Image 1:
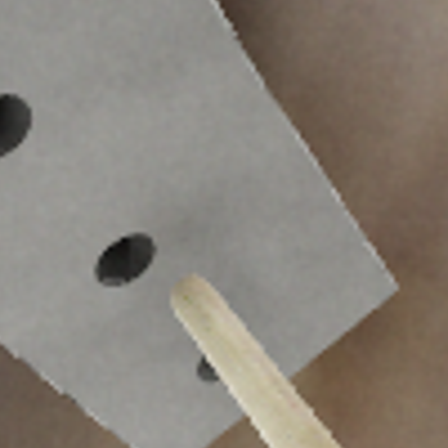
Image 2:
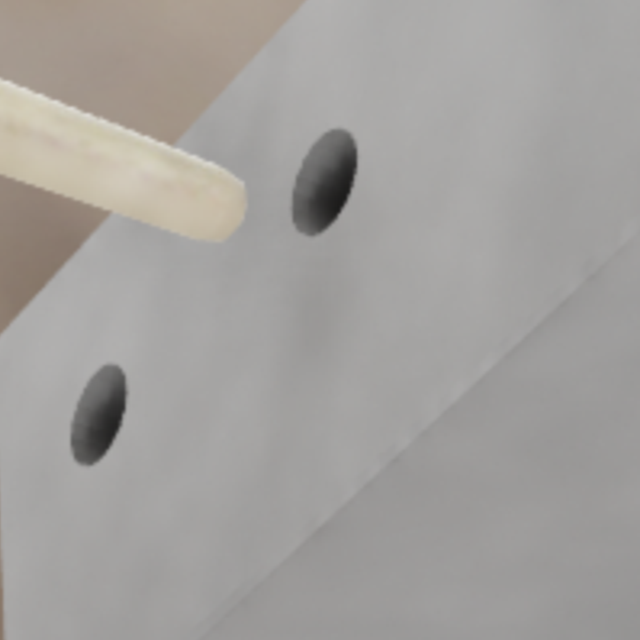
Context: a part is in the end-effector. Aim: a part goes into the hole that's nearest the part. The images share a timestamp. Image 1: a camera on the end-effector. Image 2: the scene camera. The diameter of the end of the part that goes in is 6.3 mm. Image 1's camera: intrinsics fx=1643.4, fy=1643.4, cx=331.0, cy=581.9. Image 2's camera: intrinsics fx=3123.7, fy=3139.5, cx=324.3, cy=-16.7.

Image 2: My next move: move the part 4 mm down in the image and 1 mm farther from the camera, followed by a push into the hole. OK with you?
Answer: No. That move goes the wrong way. Shift the part 4 mm up in the image and 1 mm farther from the camera. Then push it straight in.
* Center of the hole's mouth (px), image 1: (125, 260)
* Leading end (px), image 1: (182, 285)
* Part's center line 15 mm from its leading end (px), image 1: (245, 368)
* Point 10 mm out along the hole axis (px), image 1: (165, 314)
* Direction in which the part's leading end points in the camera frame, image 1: [-0.54, -0.74, 0.40]
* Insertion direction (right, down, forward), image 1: [-0.54, -0.73, 0.41]
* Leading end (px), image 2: (237, 213)
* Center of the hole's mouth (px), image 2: (323, 182)
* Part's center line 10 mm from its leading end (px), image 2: (120, 170)
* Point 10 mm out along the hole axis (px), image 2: (211, 139)
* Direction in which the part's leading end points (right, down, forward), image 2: [0.82, 0.34, 0.46]
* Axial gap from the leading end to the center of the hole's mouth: 6 mm
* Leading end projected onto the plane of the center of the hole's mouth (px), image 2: (309, 240)
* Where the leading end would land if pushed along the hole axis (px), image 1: (157, 251)
